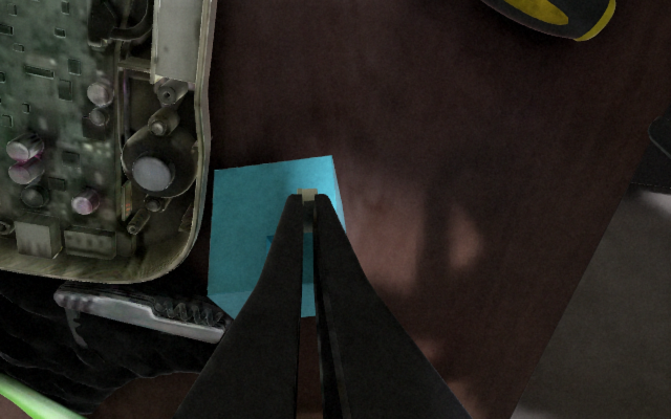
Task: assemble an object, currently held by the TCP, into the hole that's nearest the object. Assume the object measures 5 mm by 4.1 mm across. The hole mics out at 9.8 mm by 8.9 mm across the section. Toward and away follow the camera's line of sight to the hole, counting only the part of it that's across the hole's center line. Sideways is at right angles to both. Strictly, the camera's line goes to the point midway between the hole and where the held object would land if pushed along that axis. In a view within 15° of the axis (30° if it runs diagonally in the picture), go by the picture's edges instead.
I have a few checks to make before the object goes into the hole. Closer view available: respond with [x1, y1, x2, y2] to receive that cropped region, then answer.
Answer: [260, 140, 420, 300]
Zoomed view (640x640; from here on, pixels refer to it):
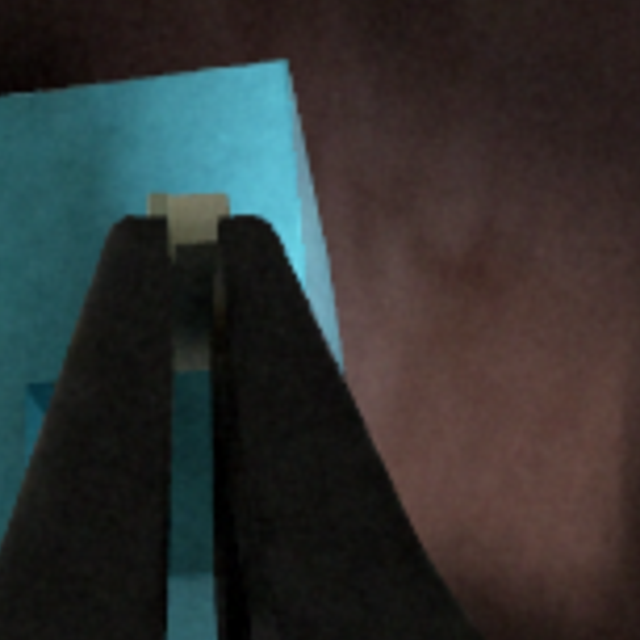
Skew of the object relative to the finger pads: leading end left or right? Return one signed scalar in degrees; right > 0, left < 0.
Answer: 0
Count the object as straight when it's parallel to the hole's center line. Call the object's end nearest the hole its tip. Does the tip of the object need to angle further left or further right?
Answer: Further right
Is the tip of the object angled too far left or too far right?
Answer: Too far left
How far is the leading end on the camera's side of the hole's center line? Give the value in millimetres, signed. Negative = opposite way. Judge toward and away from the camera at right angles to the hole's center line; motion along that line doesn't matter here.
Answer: 5
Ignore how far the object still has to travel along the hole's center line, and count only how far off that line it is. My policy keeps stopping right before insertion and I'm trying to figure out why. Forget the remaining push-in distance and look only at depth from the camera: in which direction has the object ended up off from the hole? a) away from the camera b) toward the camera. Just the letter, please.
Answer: b
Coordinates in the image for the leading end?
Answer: [184, 353]
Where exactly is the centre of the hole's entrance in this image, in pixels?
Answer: [88, 429]
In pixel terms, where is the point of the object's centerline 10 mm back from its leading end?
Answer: [188, 281]
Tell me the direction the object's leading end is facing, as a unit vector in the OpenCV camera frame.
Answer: [-0.08, 0.50, 0.86]
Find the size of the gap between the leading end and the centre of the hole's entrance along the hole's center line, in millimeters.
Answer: 14
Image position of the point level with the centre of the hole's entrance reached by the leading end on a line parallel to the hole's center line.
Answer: [214, 431]
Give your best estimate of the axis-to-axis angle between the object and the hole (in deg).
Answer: 11
